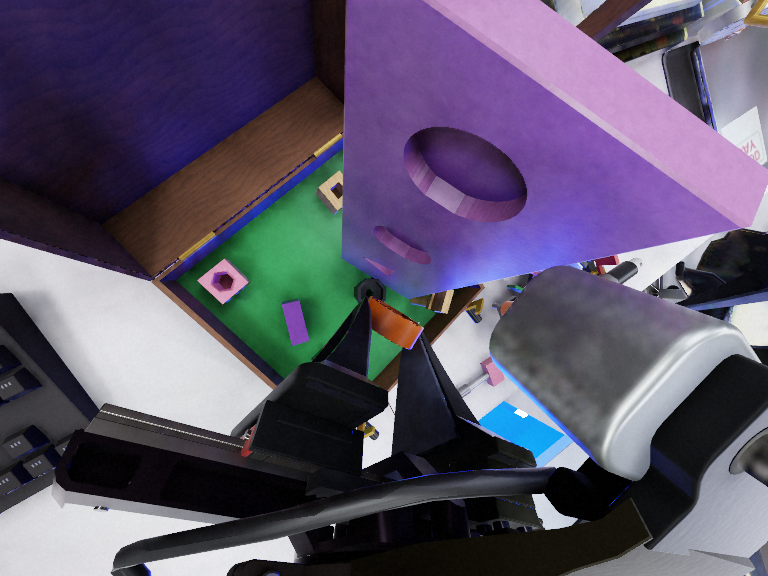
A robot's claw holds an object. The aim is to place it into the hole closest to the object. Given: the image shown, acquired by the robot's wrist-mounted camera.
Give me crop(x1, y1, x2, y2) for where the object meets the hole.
crop(330, 160, 520, 350)
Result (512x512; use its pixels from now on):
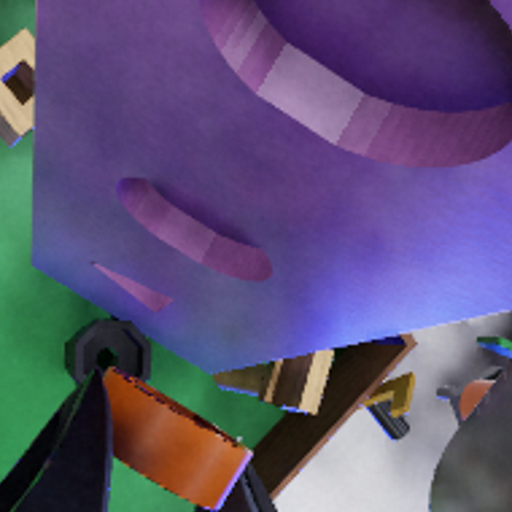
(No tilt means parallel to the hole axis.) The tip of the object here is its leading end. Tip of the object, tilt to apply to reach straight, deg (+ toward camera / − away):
-9°
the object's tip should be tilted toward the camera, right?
no
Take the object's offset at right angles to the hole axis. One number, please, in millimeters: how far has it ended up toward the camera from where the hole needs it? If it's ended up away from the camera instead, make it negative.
-6.8 mm
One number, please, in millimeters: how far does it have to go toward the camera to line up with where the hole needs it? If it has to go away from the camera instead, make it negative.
+6.8 mm
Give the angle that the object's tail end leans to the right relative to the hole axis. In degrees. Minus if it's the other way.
-1
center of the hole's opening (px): [192, 232]
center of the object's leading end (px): [181, 408]
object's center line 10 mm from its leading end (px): [155, 451]
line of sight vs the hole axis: 73 deg
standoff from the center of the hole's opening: 30.4 mm
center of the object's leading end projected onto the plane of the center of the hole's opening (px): [255, 280]
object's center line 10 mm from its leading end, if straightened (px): [155, 452]
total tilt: 9 deg
